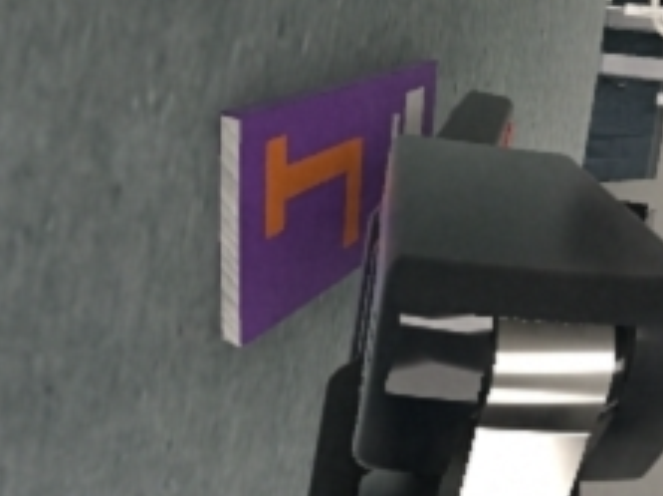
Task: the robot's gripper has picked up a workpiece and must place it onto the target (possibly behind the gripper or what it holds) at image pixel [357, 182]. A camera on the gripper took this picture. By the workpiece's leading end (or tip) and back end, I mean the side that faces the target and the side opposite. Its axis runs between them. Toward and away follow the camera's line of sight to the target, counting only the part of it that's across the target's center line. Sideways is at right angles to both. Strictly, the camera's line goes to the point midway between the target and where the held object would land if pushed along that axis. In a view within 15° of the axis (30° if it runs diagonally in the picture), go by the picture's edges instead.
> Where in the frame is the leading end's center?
(412, 224)
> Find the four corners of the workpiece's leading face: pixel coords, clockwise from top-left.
(464, 91), (437, 230), (337, 407), (368, 212)
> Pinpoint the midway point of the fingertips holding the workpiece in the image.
(418, 301)
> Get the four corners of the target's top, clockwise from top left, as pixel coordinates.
(241, 115), (438, 59), (426, 219), (241, 349)
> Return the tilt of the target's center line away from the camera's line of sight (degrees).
63
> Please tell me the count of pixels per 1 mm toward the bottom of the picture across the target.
3.3
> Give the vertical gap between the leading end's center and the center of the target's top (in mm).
18.6
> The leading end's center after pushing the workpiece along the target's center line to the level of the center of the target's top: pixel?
(358, 211)
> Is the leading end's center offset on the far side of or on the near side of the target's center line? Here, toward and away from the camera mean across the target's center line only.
Far side
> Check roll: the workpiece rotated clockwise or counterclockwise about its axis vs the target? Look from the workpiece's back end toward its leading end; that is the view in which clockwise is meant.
Counterclockwise
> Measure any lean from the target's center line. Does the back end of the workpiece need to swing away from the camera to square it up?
No
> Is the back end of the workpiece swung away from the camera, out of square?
Yes
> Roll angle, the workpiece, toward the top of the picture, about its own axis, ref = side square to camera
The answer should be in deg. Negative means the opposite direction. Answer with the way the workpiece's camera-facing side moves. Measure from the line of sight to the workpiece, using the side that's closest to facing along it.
-27
